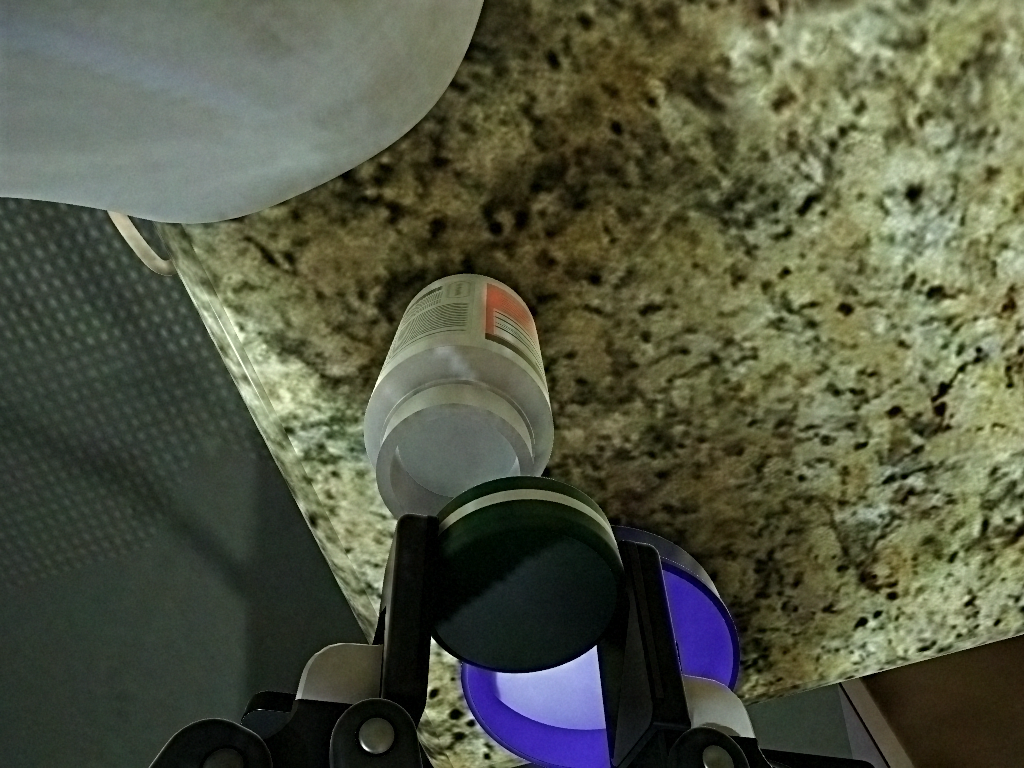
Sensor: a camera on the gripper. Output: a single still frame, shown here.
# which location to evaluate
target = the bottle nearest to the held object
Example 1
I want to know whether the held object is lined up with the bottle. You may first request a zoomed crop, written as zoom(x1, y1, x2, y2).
zoom(260, 230, 750, 720)
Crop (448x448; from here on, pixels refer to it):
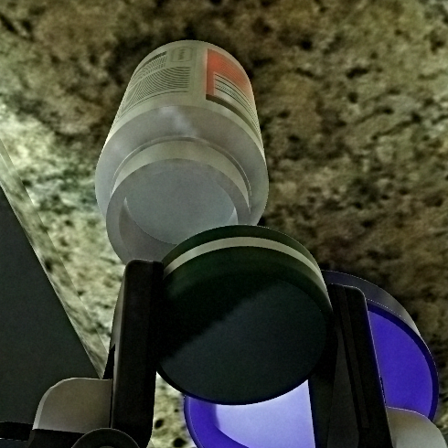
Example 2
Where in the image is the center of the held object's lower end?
(235, 296)
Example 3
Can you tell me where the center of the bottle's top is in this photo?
(178, 224)
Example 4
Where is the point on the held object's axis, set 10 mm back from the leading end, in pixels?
(240, 328)
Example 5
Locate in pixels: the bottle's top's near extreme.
(178, 158)
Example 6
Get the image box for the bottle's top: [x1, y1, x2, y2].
[105, 158, 250, 286]
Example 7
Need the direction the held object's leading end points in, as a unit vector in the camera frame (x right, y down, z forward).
[-0.08, -0.47, 0.88]
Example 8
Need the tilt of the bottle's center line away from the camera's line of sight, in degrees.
29
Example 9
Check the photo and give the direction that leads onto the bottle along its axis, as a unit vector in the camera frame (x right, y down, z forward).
[-0.02, -0.37, 0.93]
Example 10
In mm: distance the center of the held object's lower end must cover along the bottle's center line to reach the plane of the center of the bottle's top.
27.5 mm
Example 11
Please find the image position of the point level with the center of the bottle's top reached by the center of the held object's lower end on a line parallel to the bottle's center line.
(232, 234)
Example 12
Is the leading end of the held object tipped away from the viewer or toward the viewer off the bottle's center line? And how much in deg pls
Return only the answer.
6 deg toward
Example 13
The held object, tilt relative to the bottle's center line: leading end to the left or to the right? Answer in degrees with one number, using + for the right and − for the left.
-3
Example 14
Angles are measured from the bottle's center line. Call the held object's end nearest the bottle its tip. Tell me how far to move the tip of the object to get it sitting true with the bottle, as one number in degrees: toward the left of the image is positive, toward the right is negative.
-3°
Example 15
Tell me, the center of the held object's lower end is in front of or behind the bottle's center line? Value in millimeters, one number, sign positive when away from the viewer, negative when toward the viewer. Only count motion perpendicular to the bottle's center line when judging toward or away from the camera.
2.8
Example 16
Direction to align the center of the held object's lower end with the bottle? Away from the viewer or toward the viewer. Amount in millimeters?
2.8 mm toward
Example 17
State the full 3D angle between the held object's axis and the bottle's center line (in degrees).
7
